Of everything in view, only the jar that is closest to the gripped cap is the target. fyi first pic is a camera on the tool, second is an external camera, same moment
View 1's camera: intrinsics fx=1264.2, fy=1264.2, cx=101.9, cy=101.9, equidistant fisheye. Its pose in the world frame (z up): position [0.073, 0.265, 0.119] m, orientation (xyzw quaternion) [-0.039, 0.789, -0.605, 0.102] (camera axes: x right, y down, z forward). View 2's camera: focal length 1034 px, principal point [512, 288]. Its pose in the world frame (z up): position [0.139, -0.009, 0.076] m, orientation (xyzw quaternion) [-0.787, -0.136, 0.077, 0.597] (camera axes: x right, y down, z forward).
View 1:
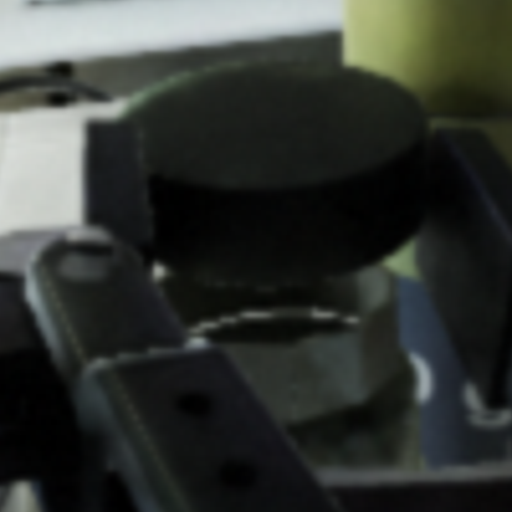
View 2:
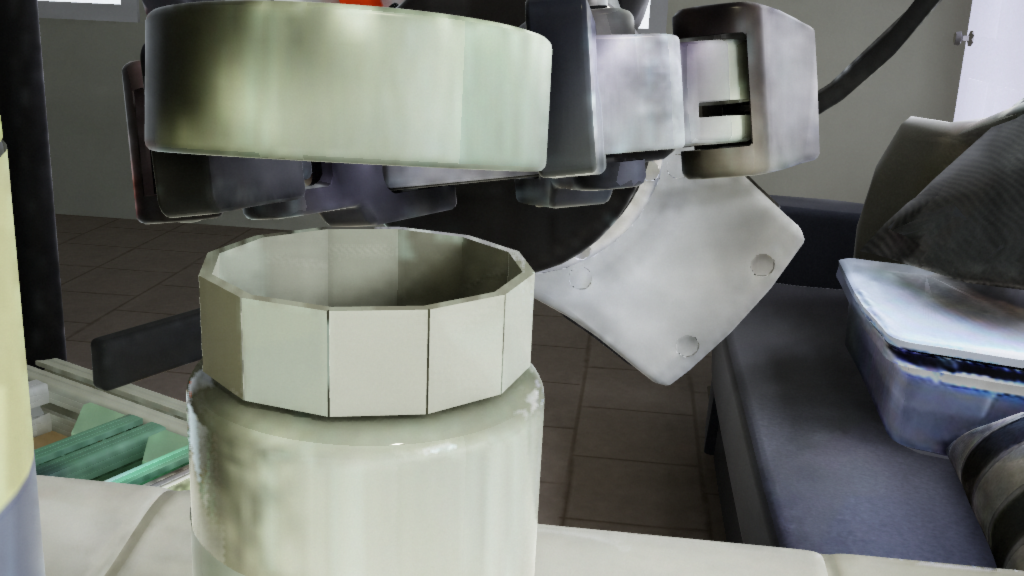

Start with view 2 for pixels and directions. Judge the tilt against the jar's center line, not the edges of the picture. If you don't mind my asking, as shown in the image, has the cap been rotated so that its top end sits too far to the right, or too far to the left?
Its top end sits 2° too far to the right.
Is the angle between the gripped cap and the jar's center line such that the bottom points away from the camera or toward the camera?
Toward
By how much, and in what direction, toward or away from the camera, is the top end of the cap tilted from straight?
9° away from the camera
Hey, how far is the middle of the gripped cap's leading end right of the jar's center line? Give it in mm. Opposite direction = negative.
-2
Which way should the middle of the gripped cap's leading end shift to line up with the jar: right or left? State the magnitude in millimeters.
Right, 2 mm
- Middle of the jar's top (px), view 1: [268, 290]
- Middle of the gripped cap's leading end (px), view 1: [273, 208]
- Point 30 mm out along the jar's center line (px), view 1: [252, 89]
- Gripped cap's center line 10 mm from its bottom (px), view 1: [269, 145]
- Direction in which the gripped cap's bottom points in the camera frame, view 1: [0.11, 0.91, 0.40]
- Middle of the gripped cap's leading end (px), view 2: [350, 161]
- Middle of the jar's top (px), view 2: [368, 262]
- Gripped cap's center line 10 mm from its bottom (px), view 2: [353, 70]
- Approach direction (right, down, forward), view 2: [-0.04, 0.96, 0.28]
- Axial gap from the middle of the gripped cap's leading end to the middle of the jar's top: 12 mm
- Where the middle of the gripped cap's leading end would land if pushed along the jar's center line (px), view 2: [350, 264]
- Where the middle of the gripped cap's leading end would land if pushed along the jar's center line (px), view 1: [278, 285]
